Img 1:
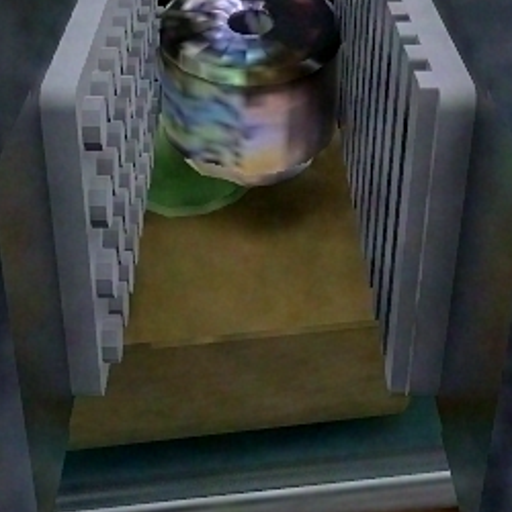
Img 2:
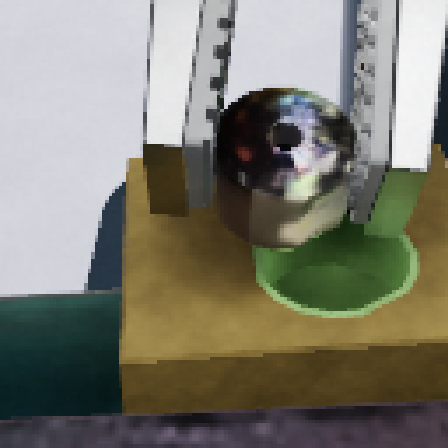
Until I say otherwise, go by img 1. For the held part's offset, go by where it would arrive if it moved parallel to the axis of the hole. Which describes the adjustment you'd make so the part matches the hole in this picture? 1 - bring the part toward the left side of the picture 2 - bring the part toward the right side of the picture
1
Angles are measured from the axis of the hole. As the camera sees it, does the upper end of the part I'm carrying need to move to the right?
Yes
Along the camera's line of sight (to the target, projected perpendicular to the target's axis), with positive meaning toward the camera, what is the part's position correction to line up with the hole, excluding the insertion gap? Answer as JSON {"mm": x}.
{"mm": -4.3}
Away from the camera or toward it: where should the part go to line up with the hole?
Away from it
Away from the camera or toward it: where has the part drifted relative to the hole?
Toward it
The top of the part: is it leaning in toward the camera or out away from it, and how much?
Out away from the camera, 15 degrees
